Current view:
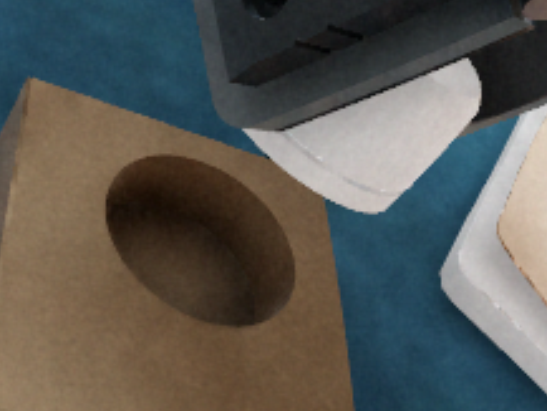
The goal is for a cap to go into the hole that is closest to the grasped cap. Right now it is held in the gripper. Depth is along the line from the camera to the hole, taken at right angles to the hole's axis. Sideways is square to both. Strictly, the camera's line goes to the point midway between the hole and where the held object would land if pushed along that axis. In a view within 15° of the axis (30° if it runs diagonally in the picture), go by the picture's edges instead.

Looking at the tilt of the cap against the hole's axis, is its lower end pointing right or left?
Left

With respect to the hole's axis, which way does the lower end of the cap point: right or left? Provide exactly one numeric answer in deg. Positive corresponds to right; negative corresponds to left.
-6.1

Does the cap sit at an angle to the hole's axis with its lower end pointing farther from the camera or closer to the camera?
Closer

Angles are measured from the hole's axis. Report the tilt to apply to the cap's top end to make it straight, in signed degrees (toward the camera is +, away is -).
+9.3°

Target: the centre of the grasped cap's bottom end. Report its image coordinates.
(300, 126)

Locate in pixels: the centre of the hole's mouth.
(204, 236)

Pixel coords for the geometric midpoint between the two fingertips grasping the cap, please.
(348, 52)

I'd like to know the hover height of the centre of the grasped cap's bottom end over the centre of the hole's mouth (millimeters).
26.6

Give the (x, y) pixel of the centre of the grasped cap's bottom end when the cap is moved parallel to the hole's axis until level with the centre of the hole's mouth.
(209, 248)
